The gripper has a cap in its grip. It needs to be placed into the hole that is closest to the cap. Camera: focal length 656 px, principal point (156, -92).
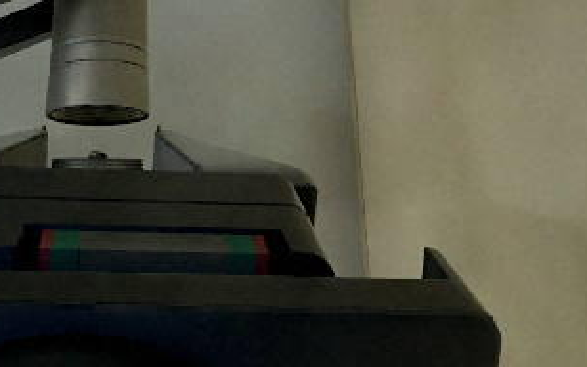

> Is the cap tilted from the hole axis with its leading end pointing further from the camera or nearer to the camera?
nearer
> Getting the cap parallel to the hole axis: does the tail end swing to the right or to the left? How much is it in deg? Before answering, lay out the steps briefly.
Leading end at (98, 150)
10 mm back along its center line: (96, 193)
If it were straight, that would be at (97, 192)
The difference has a component of 0.4 px to the left
At about 4.01 px/mm, that's 0.4 / 4.01 = 0.1 mm
Its tail end leans asin(0.1 / 10) = 1° that way, so its leading end points to the right
Answer: right, 1°
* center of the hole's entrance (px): (98, 116)
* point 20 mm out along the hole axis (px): (95, 202)
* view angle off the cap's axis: 88°
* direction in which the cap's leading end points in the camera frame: [0.00, -0.93, 0.38]
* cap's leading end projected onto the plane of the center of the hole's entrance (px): (98, 122)
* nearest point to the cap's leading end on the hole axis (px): (97, 146)
